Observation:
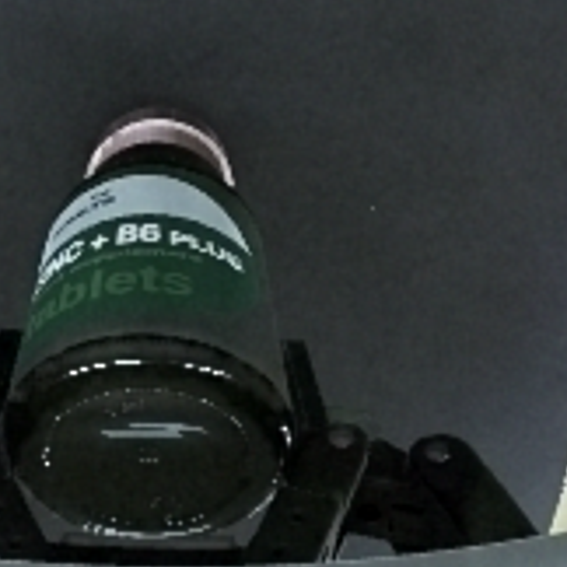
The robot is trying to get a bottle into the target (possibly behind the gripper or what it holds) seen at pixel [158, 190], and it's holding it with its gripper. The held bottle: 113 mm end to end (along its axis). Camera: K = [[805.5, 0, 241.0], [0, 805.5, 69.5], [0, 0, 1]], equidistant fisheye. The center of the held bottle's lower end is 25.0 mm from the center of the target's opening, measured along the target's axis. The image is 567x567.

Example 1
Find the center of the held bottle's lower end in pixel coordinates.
(157, 206)
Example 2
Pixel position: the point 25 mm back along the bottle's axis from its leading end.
(155, 247)
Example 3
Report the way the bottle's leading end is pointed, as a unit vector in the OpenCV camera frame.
[-0.07, -0.34, 0.94]
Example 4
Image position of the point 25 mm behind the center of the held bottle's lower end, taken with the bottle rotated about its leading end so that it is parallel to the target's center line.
(156, 239)
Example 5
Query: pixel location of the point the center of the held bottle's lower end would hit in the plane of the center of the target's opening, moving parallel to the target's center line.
(157, 179)
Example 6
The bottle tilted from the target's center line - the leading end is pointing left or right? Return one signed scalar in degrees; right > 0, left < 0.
1
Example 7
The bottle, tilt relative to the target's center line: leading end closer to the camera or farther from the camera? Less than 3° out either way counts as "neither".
Closer
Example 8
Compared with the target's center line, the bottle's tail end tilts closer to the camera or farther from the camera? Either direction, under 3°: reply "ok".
Farther
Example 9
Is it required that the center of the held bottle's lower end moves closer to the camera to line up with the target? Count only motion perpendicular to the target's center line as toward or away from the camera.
No
